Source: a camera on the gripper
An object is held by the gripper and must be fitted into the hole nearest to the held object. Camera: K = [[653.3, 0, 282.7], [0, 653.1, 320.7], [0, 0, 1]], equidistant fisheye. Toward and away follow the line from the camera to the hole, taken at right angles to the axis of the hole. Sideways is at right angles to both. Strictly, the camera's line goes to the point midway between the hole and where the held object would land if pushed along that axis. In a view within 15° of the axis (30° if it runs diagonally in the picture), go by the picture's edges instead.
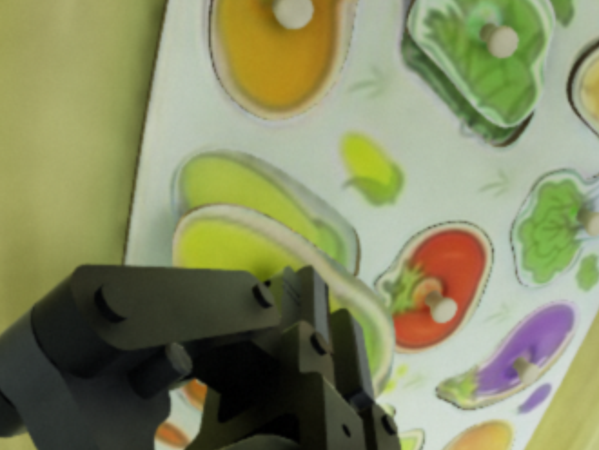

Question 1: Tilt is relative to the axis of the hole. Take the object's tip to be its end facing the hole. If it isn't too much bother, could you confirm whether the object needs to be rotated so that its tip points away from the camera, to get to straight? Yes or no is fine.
No

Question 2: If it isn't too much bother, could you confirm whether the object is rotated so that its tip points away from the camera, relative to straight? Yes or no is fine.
Yes
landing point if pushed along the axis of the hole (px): (250, 259)

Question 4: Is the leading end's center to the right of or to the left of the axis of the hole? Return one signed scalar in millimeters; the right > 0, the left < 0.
-7.9

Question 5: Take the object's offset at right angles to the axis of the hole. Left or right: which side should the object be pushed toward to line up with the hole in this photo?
right
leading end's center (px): (283, 317)
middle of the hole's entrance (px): (270, 246)
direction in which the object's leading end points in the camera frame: [-0.19, -0.40, 0.90]
